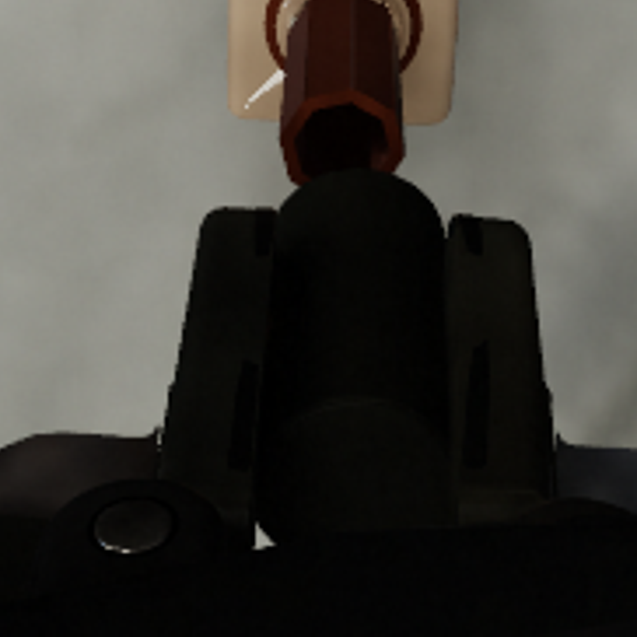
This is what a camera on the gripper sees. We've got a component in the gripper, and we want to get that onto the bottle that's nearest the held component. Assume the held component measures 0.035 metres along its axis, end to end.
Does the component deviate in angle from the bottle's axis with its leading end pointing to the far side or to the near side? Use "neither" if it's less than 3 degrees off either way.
Near side

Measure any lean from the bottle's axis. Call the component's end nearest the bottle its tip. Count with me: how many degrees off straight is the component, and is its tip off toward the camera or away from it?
4 degrees, toward the camera.

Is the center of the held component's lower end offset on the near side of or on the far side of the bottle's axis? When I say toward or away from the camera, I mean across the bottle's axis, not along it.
Far side
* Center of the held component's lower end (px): [357, 243]
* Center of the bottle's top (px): [342, 147]
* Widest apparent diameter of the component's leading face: 177 px
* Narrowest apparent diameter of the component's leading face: 151 px
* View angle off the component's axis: 33 degrees
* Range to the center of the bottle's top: 19.6 cm
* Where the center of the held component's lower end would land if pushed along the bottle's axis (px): [357, 188]
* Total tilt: 5 degrees
